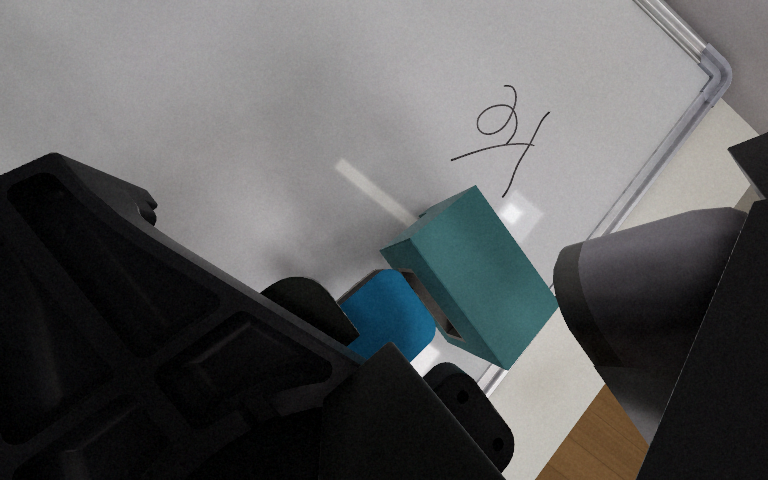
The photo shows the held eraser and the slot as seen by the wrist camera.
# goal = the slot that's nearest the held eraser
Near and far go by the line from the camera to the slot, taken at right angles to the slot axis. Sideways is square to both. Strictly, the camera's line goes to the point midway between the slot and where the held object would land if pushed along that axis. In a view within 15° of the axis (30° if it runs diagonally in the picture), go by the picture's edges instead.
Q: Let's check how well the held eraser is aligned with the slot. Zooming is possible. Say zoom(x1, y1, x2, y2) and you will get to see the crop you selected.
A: zoom(340, 170, 570, 400)
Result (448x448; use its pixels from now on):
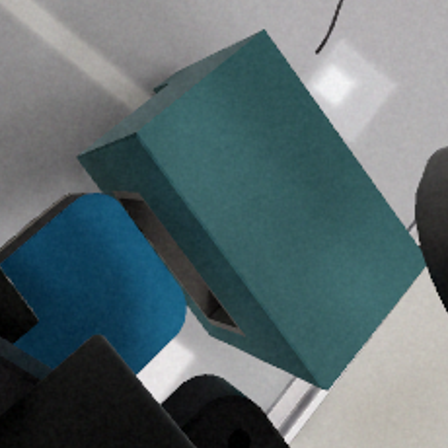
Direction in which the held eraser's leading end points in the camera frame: [0.76, -0.56, 0.33]
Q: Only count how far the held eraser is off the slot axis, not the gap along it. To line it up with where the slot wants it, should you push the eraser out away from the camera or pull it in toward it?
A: Push out
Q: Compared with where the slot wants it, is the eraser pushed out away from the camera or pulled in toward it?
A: Pulled in
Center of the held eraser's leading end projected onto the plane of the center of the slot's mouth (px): (161, 224)
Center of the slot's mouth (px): (176, 261)
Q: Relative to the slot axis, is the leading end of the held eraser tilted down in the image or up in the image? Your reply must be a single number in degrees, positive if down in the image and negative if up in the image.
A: +1
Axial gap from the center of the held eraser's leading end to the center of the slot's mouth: 9 mm
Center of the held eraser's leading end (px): (141, 243)
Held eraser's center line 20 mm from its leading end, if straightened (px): (92, 287)
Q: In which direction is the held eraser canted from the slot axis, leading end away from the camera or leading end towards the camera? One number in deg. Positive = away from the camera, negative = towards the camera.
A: +1
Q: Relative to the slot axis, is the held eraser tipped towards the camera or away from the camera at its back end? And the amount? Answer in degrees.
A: 1 deg towards
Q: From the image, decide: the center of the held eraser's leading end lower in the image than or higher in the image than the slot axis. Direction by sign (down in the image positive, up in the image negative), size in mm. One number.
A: -11
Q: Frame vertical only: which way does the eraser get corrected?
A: Toward the bottom
